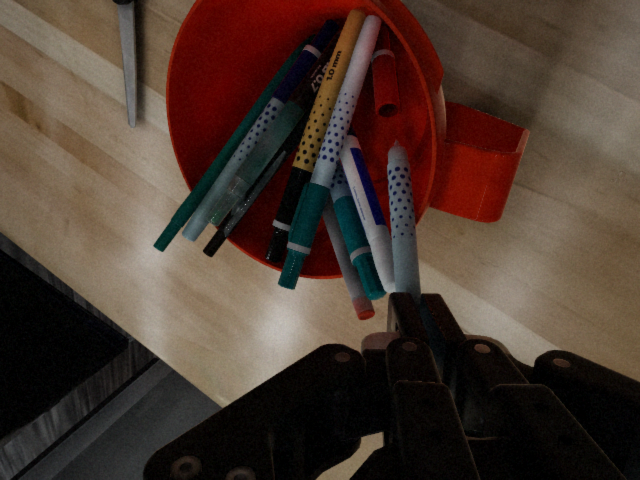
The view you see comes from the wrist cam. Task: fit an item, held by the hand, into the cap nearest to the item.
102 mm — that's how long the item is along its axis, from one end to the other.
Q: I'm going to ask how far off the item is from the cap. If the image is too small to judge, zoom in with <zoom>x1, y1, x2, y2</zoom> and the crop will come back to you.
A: <zoom>330, 80, 470, 220</zoom>
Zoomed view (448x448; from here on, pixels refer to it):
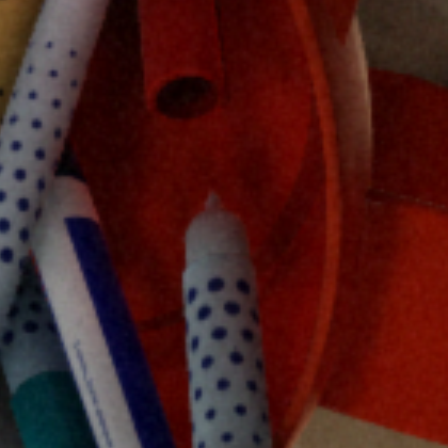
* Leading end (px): (212,192)
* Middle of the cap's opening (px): (186,98)
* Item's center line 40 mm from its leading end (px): (231,429)
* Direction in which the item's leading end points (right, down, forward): [0.02, -0.88, 0.48]
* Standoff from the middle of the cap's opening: 15 mm
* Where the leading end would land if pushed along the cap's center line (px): (204,107)
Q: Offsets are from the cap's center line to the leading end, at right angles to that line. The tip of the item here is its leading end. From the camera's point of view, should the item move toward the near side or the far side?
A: Toward the near side.
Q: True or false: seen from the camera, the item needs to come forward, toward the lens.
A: True
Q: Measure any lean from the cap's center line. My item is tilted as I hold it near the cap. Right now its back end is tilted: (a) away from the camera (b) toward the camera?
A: b
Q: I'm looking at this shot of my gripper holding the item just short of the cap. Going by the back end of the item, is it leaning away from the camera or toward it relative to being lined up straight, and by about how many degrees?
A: Toward the camera, 4°
